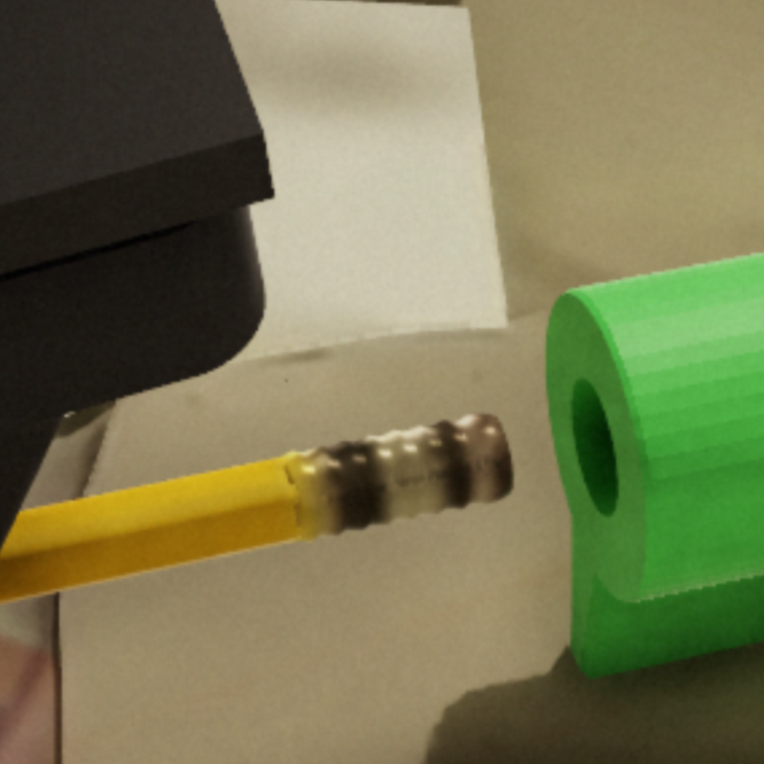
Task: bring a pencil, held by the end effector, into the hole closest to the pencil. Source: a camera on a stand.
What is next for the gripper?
It's lined up and straight, so guide it straight in.

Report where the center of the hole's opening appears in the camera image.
[594, 447]

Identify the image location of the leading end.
[500, 454]

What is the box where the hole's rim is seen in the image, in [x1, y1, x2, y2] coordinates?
[571, 377, 617, 517]

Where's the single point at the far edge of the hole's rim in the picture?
[576, 450]

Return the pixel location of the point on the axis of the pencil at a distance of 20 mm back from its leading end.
[276, 502]

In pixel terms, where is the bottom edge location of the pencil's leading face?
[509, 499]

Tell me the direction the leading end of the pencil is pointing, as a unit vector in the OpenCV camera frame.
[0.93, -0.20, 0.31]

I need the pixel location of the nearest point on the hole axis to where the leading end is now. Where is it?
[499, 466]

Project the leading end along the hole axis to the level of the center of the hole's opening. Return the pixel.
[595, 435]
